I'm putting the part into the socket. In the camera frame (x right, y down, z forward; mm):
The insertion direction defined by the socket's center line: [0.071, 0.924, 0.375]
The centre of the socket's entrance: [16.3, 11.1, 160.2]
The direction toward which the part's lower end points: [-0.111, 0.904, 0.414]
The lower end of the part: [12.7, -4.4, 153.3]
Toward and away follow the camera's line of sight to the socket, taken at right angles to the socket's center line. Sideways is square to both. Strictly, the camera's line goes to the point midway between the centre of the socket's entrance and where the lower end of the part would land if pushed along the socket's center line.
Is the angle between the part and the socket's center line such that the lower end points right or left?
left

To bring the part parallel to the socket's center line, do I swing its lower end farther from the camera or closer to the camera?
closer

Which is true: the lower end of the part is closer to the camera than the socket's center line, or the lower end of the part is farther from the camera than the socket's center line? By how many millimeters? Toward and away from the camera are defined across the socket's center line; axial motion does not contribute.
closer, 0.8 mm

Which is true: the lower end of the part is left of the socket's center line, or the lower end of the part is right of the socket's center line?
left
